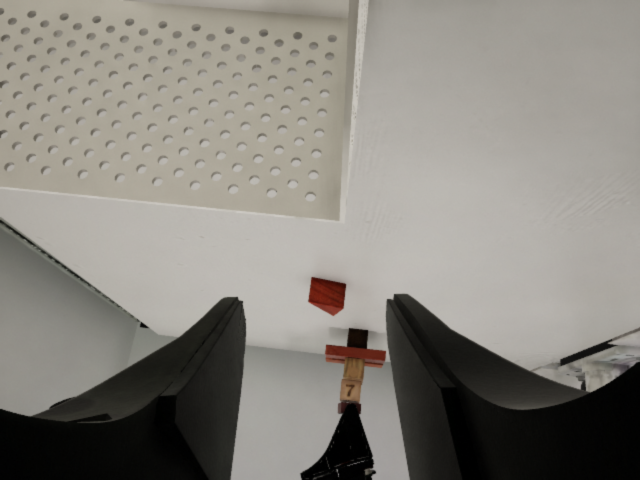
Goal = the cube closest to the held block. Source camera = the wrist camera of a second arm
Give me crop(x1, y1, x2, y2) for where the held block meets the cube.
crop(310, 360, 410, 460)
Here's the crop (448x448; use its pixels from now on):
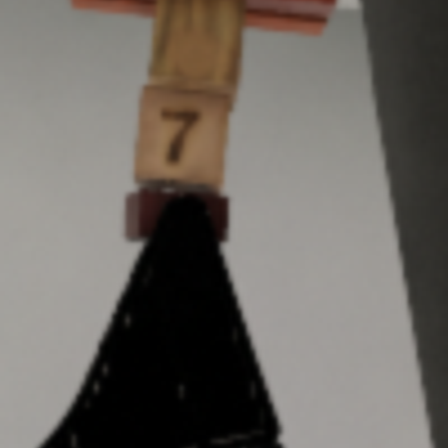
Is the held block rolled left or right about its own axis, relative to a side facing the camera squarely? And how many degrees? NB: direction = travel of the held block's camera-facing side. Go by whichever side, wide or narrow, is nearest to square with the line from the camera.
right, 11°
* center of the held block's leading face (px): (176,194)
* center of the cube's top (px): (177,186)
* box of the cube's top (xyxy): [132, 177, 223, 196]
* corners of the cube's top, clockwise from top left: (132,177), (223,187), (221,196), (133,185)
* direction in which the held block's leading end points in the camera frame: [0.07, -0.93, 0.36]
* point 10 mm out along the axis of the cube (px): (174,218)
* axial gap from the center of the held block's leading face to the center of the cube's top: 2.4 mm
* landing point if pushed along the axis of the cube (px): (177,187)
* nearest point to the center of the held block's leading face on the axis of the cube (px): (176,194)
